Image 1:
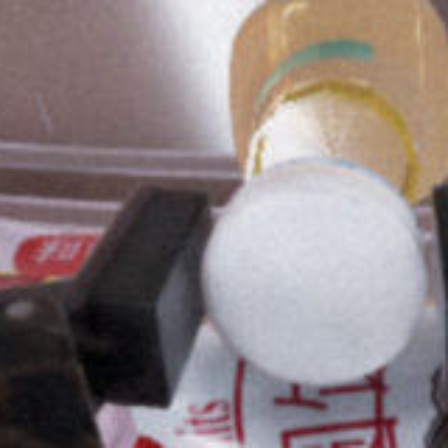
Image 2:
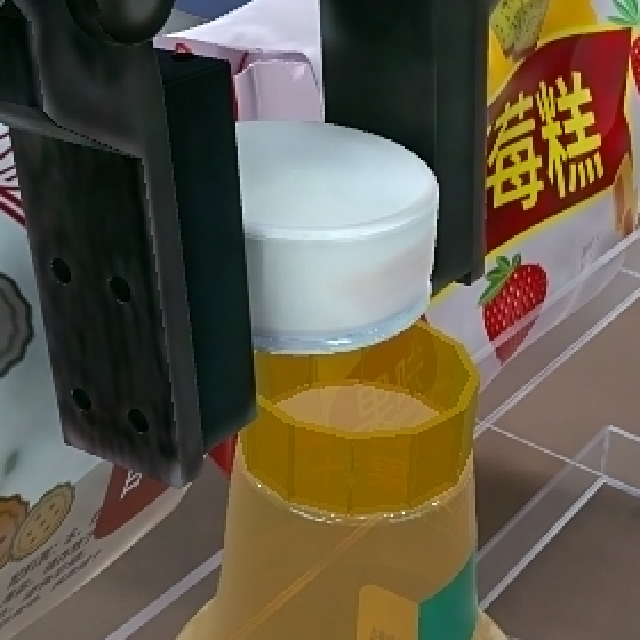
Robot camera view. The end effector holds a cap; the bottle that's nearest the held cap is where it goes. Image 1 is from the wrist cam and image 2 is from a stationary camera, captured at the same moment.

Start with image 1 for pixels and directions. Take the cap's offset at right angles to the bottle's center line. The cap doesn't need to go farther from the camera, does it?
No, it doesn't.
